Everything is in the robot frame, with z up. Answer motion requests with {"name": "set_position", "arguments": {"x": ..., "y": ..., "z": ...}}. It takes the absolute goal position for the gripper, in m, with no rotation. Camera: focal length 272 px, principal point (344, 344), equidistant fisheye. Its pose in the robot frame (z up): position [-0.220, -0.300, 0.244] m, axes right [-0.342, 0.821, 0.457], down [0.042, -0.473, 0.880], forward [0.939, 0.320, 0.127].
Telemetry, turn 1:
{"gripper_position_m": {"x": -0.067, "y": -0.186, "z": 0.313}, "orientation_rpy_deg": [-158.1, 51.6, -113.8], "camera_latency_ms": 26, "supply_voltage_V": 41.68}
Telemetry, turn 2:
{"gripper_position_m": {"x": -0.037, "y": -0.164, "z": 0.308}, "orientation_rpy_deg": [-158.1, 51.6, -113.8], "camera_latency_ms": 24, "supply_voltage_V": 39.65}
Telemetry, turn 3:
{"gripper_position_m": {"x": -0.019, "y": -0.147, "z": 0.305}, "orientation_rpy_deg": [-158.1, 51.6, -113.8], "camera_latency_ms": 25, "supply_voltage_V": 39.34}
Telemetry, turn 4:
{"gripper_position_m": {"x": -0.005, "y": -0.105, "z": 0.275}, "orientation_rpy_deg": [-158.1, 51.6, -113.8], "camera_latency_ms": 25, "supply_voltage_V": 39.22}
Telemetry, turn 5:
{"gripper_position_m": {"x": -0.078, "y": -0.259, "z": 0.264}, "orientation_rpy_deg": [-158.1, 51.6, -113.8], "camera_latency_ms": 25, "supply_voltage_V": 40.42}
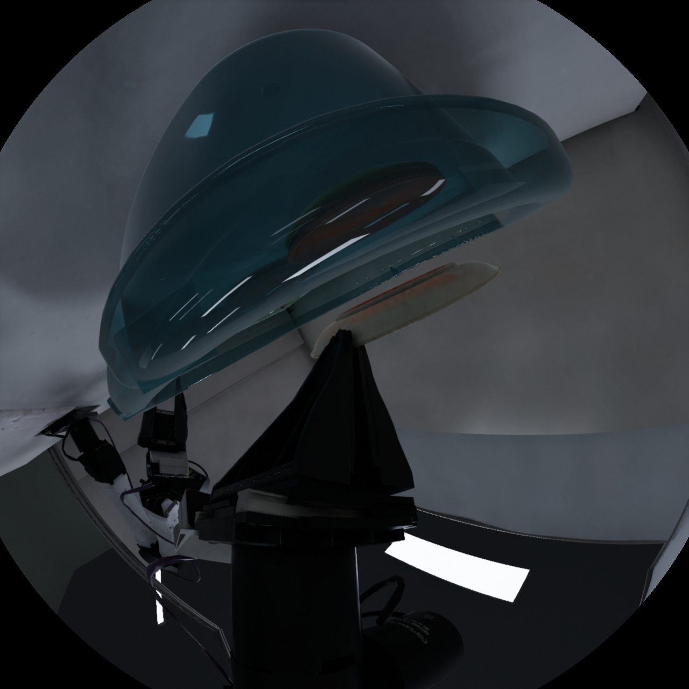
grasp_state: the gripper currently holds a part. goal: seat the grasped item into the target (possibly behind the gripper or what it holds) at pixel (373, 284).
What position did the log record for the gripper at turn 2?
{"x": -0.037, "y": -0.164, "z": 0.308}
